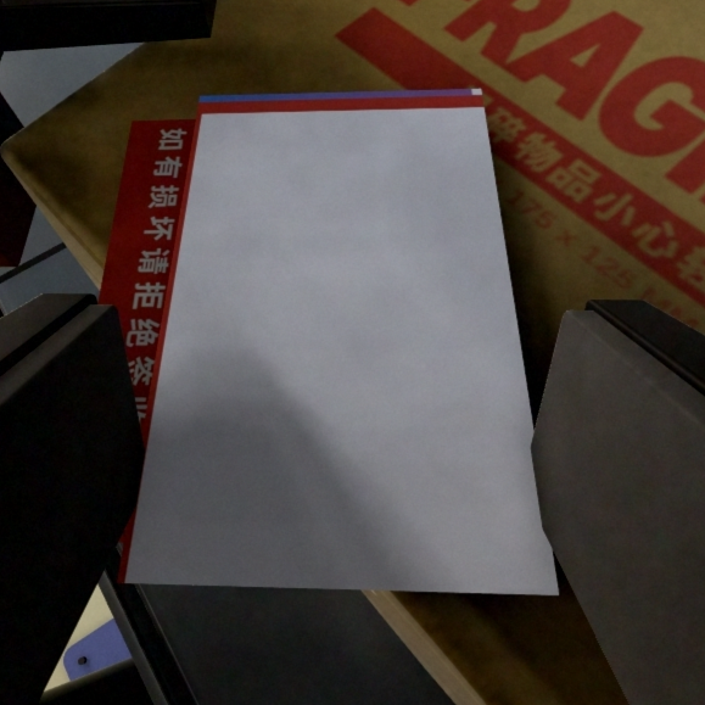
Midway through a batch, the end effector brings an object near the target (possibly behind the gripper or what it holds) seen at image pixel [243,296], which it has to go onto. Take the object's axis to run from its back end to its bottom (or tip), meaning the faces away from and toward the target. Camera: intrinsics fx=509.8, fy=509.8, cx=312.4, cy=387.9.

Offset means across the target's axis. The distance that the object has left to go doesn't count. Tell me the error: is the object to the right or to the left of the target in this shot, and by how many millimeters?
To the right, 15.7 millimeters
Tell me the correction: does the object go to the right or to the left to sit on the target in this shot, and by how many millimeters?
To the left, 15.7 millimeters
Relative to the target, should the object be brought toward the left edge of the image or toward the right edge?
It should be brought toward the left edge.
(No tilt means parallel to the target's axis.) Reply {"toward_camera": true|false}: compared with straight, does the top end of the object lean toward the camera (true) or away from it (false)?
{"toward_camera": false}
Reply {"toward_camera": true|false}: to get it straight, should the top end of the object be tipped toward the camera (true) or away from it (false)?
{"toward_camera": true}
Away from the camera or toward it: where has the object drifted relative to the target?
Toward it
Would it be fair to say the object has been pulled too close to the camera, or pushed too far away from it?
pulled
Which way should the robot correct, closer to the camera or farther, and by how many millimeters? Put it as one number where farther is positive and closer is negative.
+6.4 mm
